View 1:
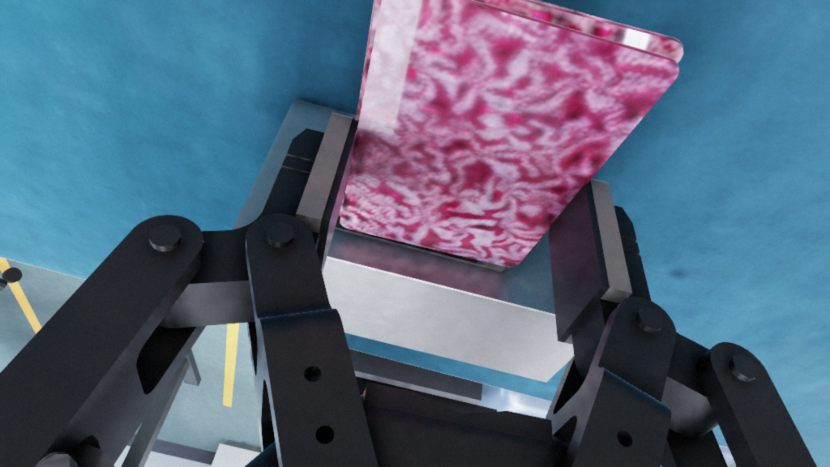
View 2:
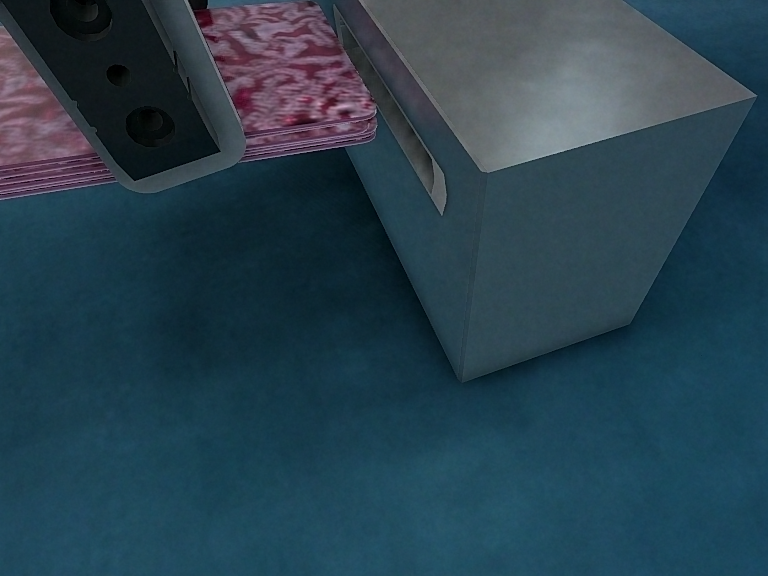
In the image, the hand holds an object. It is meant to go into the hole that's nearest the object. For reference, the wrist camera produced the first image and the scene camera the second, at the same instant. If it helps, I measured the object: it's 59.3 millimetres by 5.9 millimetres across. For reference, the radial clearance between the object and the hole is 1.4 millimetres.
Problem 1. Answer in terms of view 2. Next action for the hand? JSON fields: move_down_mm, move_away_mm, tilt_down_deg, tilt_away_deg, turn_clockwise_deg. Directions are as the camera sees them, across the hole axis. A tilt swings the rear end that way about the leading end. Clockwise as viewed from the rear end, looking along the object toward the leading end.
{"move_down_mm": 8.8, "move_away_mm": -6.9, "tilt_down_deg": 6, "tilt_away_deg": 2, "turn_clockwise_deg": 2}

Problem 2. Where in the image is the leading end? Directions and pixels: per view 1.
(429, 240)

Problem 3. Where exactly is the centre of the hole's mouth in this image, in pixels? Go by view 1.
(397, 231)

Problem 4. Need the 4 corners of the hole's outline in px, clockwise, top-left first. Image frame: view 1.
(307, 197), (489, 244), (487, 266), (299, 217)

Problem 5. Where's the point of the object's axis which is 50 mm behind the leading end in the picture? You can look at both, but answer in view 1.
(476, 140)

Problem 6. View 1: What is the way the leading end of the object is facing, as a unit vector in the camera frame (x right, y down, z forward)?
[-0.20, 0.49, 0.85]

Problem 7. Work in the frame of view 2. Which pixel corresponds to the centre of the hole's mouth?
(380, 95)

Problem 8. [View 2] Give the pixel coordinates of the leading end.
(344, 60)

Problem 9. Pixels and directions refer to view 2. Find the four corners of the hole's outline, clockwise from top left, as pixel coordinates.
(339, 14), (434, 163), (433, 199), (343, 48)

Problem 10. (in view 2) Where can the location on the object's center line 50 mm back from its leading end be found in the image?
(109, 88)

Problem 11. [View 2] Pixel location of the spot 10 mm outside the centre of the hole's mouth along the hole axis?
(337, 105)

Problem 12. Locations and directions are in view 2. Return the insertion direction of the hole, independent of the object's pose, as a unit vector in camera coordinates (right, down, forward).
[0.94, -0.29, 0.16]

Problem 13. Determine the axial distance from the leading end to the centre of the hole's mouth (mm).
4.7 mm

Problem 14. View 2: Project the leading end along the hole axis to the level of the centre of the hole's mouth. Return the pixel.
(364, 55)

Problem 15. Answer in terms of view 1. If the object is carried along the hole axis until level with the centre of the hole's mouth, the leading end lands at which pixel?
(426, 249)

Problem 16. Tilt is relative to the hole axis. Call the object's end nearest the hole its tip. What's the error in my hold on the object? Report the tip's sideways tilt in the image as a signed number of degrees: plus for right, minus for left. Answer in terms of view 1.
-2°

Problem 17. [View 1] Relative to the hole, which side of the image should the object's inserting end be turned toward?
Right

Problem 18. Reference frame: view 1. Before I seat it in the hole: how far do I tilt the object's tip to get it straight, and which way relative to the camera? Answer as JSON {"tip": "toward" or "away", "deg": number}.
{"tip": "toward", "deg": 6}

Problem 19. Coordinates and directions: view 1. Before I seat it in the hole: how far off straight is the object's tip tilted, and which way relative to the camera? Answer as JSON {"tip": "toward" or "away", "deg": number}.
{"tip": "away", "deg": 6}

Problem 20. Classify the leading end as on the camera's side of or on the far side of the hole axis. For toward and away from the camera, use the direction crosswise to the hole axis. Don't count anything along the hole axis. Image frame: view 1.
Camera's side

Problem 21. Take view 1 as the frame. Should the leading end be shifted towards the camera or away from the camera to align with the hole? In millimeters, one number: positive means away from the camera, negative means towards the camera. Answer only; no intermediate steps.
2.9
